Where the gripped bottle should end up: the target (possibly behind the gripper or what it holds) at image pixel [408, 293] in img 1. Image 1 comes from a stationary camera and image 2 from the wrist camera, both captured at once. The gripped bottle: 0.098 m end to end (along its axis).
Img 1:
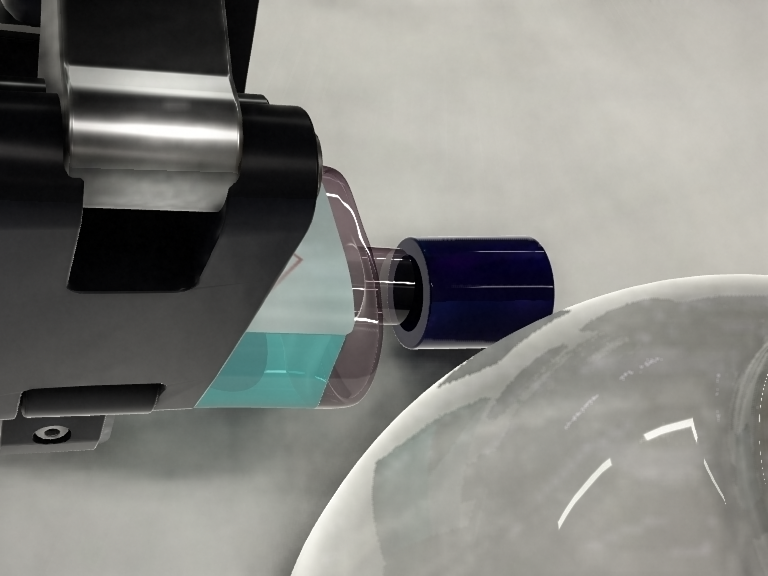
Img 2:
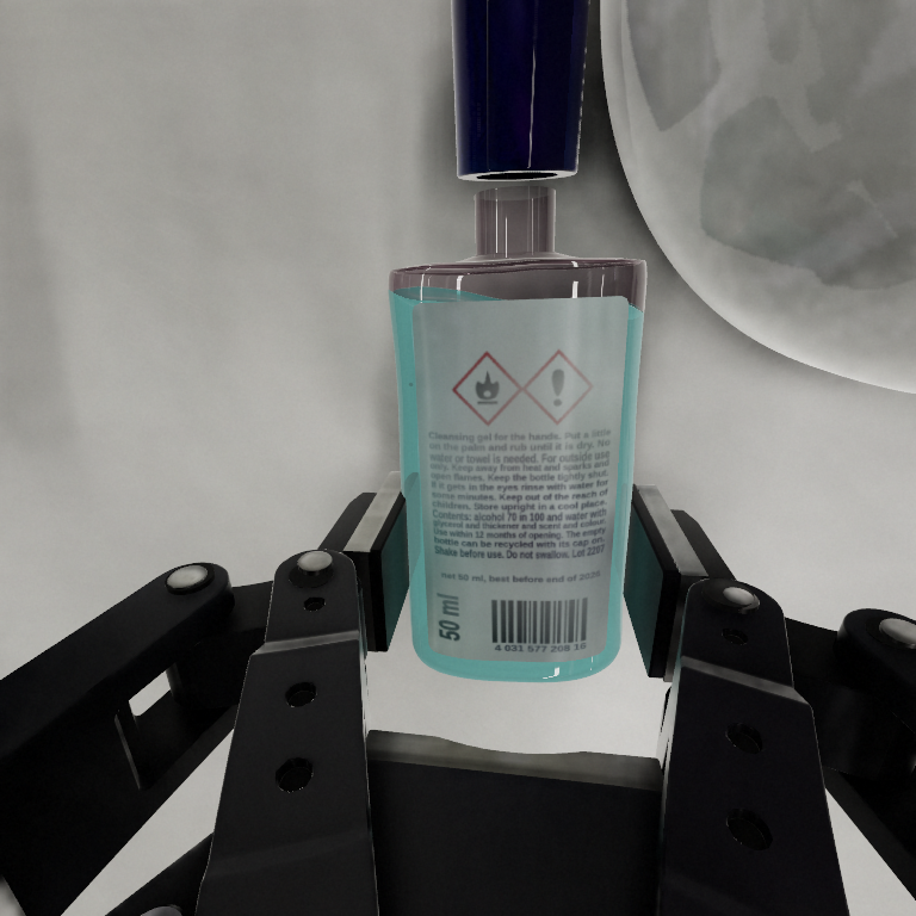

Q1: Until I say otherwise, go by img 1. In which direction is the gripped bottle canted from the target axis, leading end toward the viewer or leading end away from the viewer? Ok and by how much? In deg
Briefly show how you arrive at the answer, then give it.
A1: If it were straight, the gripped bottle would be seen about 66° from end-on
It's seen about 62° from end-on
Its tail end leans 66 - 62 = 4° toward the viewer, so its leading end points away from the viewer
Answer: away, 4°

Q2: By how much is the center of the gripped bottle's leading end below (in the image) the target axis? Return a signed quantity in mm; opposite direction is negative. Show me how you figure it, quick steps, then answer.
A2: Leading end at x=395, y=286, target at x=408, y=293
Gap along the axis ≈ 3.2 mm
Pushed straight in, it lands at x=410, y=286
Its miss has a component of 6.8 px toward the top of the picture
Scale that way ≈ 5.09 px/mm
Offset = 6.8 / 5.09 = 1.3 mm
Answer: -1.3

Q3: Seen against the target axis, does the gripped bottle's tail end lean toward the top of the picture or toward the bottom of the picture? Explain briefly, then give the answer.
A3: Leading end at x=395, y=286
20 mm back along its center line: x=301, y=282
If it were straight, that would be at x=298, y=288
The difference has a component of 5.7 px toward the top of the picture
At about 5.33 px/mm, that's 5.7 / 5.33 = 1.1 mm
Its tail end leans asin(1.1 / 20) = 3° that way, so its leading end points toward the bottom of the picture
Answer: up
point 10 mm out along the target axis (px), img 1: x=361, y=294
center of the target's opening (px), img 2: x=516, y=175
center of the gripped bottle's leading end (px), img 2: x=514, y=193
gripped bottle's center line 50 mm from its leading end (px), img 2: x=515, y=451
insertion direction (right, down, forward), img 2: [-0.04, -0.92, -0.39]
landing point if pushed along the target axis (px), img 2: x=514, y=174

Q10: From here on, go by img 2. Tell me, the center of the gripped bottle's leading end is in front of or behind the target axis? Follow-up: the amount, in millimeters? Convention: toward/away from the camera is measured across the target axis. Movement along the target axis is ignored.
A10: in front, 1.8 mm

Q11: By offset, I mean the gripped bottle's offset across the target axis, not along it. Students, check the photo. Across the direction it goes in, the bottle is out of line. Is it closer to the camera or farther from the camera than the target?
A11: Closer

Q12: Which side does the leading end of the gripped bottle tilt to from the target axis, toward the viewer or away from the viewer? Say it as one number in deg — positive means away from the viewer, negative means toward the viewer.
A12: 5

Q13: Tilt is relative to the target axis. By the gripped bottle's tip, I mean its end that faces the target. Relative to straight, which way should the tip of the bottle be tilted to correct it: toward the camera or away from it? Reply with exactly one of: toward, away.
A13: toward
